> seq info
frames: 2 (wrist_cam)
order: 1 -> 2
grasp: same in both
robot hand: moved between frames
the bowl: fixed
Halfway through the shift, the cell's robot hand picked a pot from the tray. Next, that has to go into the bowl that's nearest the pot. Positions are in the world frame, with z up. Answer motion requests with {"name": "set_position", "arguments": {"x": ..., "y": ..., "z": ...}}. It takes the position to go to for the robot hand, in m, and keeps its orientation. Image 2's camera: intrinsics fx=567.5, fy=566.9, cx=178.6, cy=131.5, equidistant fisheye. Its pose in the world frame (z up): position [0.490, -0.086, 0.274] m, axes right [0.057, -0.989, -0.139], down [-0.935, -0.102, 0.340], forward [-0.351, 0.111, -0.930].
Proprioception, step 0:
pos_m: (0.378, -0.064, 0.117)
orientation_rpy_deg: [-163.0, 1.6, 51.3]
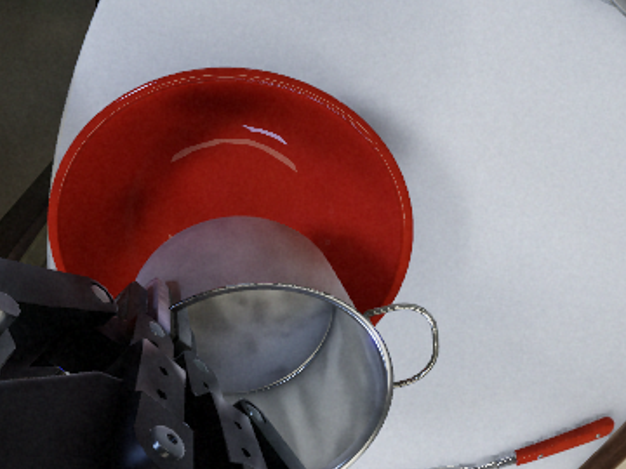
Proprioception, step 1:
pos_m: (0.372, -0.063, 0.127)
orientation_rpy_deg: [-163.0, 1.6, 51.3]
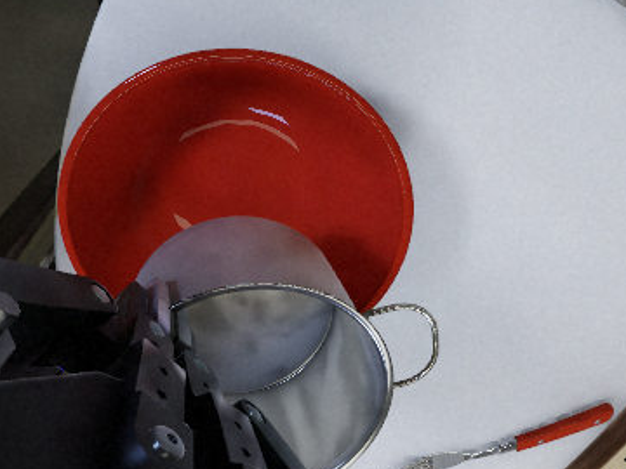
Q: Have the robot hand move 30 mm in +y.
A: {"name": "set_position", "arguments": {"x": 0.372, "y": -0.033, "z": 0.127}}
